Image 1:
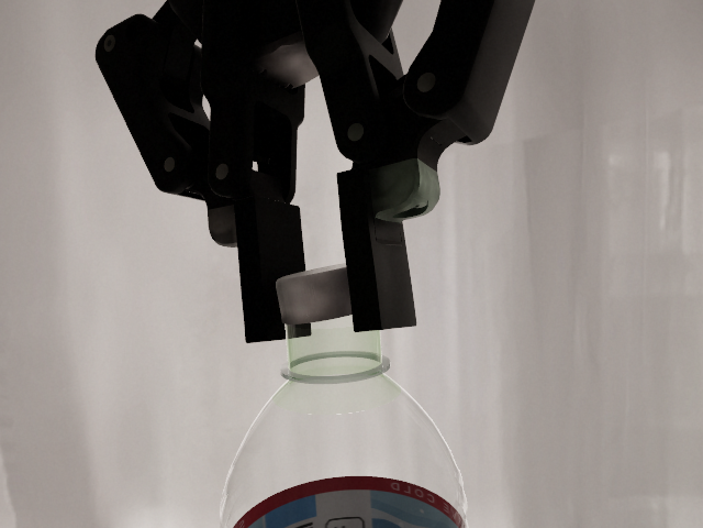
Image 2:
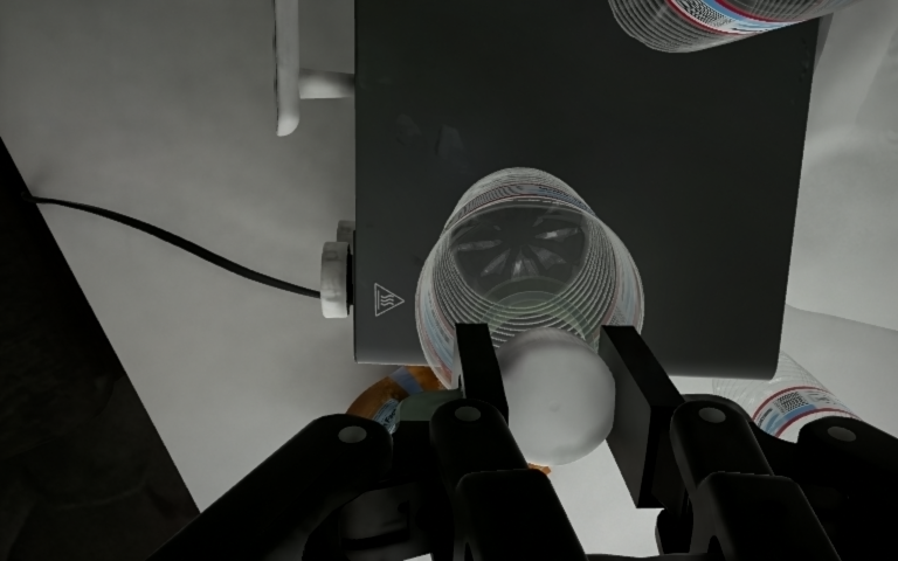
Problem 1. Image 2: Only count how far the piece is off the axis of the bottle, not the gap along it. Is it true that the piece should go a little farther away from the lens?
No

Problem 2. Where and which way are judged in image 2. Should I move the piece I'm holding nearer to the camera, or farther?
I should move it nearer.

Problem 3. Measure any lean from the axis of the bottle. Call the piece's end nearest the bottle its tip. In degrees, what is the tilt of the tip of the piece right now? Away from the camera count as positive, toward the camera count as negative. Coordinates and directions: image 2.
+2°

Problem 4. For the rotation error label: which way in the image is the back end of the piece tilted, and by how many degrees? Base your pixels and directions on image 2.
Right, 8°

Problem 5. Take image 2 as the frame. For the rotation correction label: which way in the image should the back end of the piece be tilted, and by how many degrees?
Left, 8°

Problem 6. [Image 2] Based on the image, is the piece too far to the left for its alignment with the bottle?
No

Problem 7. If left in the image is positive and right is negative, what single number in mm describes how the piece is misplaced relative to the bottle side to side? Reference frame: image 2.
-1 mm
